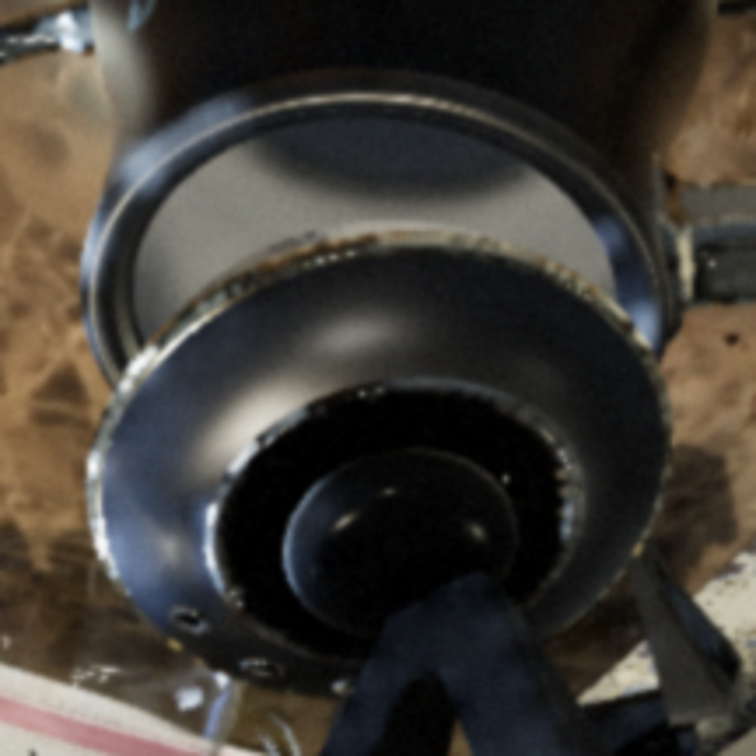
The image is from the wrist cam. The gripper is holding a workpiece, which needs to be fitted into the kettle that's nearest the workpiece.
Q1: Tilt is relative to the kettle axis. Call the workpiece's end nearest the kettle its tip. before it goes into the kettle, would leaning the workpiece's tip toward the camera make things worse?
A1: no
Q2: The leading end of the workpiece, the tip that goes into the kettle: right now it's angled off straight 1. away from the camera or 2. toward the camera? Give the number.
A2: 1
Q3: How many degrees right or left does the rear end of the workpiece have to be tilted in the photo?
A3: 11° left.
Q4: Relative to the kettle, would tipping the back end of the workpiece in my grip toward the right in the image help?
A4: No
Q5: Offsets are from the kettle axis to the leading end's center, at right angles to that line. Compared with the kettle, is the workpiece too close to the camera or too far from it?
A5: Too far
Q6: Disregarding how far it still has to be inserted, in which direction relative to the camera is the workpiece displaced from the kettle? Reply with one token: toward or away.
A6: away
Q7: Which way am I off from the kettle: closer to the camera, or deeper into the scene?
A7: Deeper into the scene.
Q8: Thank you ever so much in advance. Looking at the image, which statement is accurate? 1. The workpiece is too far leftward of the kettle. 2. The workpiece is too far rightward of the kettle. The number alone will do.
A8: 2
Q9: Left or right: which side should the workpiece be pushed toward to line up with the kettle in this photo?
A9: left
